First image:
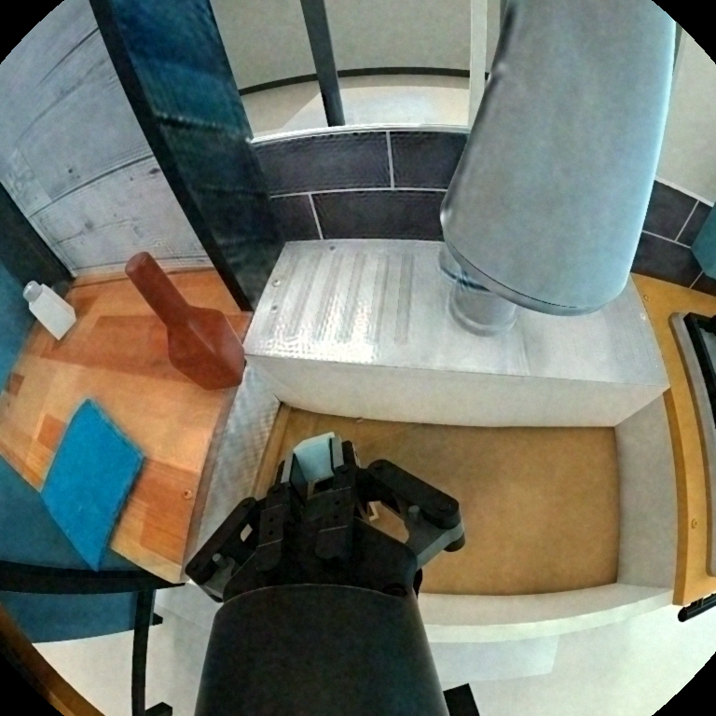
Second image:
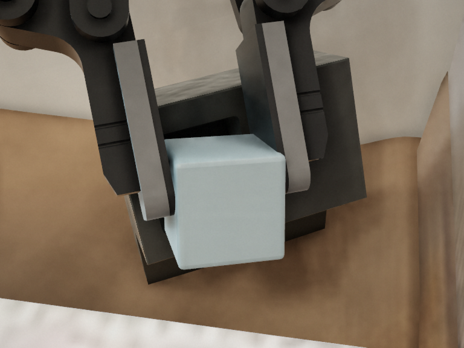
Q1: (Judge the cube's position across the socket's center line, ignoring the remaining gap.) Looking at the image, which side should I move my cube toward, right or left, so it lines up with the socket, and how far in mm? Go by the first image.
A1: Right, 0.7 mm

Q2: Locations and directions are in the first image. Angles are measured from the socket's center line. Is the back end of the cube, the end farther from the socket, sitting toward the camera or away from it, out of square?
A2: Toward the camera

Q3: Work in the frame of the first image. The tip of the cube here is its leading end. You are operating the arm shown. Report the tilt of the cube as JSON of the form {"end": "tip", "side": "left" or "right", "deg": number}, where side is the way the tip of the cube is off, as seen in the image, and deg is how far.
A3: {"end": "tip", "side": "left", "deg": 2.4}
